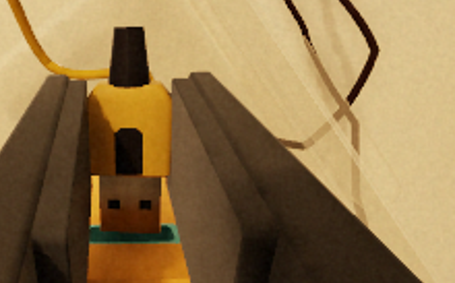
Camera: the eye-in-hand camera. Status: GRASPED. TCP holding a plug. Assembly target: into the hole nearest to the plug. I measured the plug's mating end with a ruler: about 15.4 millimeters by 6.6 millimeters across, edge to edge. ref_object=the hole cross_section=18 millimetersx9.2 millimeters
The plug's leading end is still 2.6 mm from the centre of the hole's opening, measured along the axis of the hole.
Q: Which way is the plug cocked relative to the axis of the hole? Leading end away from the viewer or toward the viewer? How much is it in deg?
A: 9.5° away

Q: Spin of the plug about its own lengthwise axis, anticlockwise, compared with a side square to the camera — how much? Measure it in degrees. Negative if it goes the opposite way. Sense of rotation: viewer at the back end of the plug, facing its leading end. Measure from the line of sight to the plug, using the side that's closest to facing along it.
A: -3.3

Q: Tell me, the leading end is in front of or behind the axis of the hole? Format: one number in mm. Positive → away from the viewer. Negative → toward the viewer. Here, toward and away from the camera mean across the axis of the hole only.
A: -3.4

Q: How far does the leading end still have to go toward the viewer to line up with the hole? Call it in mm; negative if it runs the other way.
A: -3.4

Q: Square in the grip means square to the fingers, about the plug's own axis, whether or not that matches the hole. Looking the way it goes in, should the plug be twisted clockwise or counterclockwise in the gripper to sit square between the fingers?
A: It should be twisted counterclockwise in the gripper.

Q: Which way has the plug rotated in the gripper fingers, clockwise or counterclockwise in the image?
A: Clockwise

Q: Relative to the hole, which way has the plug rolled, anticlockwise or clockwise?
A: clockwise

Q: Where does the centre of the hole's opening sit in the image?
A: (130, 233)

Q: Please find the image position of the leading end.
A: (130, 227)

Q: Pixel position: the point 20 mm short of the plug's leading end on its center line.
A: (129, 132)

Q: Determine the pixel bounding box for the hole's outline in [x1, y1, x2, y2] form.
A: [87, 225, 176, 242]

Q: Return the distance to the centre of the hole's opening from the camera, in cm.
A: 8.5 cm

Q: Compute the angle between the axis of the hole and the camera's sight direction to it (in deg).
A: 69.2

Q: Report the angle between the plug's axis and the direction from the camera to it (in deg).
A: 60.5

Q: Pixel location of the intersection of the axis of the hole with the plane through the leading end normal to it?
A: (130, 221)

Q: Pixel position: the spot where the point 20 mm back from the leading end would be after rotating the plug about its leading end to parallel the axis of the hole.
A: (129, 129)

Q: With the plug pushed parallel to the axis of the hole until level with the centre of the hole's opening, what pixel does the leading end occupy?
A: (130, 239)
